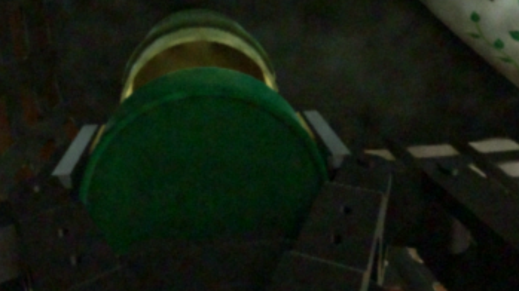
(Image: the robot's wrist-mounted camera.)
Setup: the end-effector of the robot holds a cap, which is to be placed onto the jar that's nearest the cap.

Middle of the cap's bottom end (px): (204, 173)
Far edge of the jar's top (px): (206, 190)
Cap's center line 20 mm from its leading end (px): (206, 206)
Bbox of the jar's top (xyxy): [119, 36, 280, 189]
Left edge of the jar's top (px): (118, 122)
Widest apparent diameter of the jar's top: 164 px
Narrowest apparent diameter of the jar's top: 153 px
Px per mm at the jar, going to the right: 2.6
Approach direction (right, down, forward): [-0.08, -0.20, 0.98]
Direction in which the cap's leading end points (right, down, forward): [-0.07, -0.15, 0.99]
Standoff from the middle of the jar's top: 30 mm
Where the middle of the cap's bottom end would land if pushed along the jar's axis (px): (202, 135)
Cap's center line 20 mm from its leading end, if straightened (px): (207, 210)
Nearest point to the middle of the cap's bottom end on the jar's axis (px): (203, 149)
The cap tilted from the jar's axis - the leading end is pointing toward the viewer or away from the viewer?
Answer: Away
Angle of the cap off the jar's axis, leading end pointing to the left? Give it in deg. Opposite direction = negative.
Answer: 0
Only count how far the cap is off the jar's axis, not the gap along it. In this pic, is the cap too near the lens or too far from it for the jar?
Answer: Too far
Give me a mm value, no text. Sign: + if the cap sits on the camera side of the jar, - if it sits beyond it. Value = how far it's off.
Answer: -8
